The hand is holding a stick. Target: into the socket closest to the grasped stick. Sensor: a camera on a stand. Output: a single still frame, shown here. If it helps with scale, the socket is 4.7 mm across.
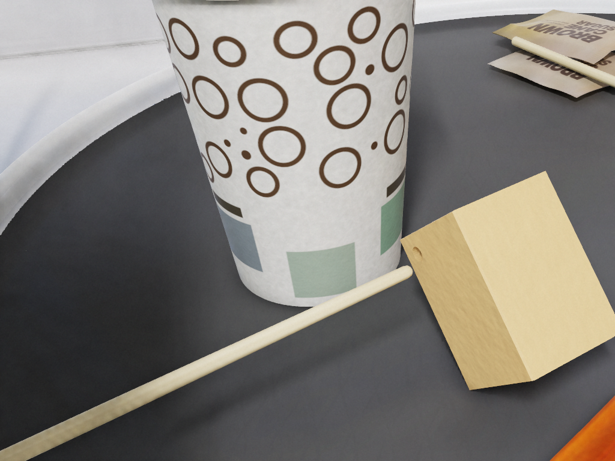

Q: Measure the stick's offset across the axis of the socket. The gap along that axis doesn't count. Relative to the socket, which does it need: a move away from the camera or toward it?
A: away
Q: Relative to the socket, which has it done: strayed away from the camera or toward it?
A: toward
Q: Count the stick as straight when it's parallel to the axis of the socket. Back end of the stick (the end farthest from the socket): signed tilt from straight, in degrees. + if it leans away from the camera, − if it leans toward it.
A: 2°
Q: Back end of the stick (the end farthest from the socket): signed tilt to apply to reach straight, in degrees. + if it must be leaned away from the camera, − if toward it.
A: -2°
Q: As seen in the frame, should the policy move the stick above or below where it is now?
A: Above
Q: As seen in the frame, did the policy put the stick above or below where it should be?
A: Below
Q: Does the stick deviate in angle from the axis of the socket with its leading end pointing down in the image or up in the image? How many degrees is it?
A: 1 deg up
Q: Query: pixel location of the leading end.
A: x=410, y=269
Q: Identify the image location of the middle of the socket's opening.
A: x=417, y=254
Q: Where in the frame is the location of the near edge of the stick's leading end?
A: x=413, y=268
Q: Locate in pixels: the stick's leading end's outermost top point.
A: x=408, y=264
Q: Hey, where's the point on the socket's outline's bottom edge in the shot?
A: x=421, y=261
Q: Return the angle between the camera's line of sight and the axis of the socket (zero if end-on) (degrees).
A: 61
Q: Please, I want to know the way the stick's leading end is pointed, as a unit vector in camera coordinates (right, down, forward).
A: [0.86, -0.37, 0.36]
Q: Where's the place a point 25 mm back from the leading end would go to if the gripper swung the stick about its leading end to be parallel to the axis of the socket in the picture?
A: x=336, y=303
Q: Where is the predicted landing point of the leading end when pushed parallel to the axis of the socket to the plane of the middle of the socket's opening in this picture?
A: x=426, y=262
